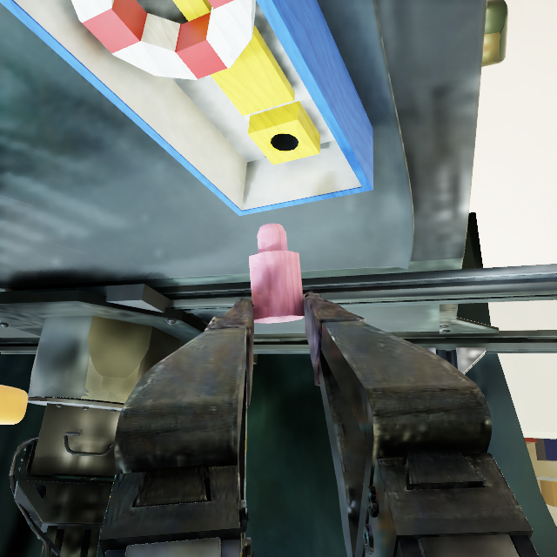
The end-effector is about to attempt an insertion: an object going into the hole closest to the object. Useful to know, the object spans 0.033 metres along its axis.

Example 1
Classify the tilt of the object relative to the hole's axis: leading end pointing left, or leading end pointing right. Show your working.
Leading end at (270, 226)
30 mm back along its center line: (278, 310)
If it were straight, that would be at (264, 307)
The difference has a component of 14.0 px right
At about 3.0 px/mm, that's 14.0 / 3.0 = 4.7 mm
Its back end leans asin(4.7 / 30) = 9° that way, so its leading end points left
So: left

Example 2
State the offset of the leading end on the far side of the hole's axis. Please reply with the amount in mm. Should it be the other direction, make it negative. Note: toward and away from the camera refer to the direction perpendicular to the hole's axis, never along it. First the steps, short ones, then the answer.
Leading end at (270, 226), hole at (284, 144)
Gap along the axis ≈ 41.6 mm
Pushed straight in, it lands at (278, 130)
Its miss has a component of 13.0 px toward the camera
Scale that way ≈ 1.65 px/mm
Offset = 13.0 / 1.65 = 7.9 mm
So: -7.9

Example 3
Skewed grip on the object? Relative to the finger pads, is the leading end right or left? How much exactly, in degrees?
left, 3°

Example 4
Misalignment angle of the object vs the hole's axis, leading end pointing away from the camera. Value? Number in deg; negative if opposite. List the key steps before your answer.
If it were straight, the object would be seen about 63° from end-on
It's seen about 71° from end-on
Its back end leans 71 - 63 = 8° away from the camera, so its leading end points toward the camera
So: -8

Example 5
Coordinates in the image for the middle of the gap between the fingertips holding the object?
(277, 308)

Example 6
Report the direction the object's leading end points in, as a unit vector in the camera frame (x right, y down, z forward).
[-0.08, -0.98, 0.21]

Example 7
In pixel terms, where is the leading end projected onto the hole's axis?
(277, 237)

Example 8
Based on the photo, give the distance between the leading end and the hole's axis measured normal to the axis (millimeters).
8.3 mm
